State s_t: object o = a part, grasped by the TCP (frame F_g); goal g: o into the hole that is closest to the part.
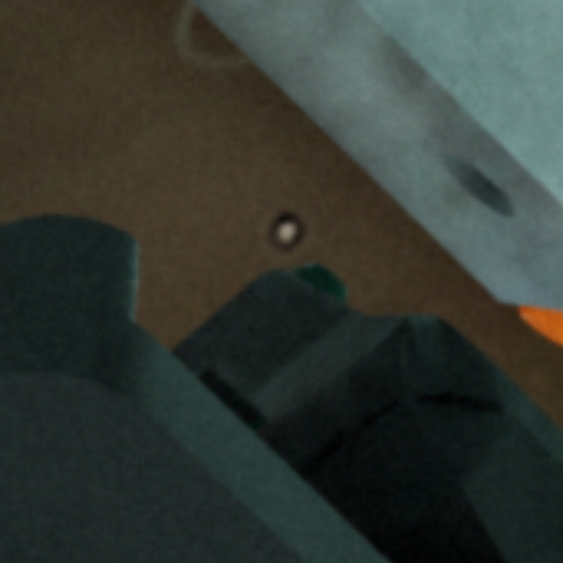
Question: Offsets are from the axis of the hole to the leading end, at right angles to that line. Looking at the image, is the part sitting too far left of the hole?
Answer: Yes
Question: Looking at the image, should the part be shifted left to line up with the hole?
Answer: No
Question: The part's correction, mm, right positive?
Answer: 5 mm
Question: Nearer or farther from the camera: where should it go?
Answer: farther
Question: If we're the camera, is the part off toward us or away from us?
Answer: toward us
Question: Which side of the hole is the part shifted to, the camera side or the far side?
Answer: The camera side, 4 mm.
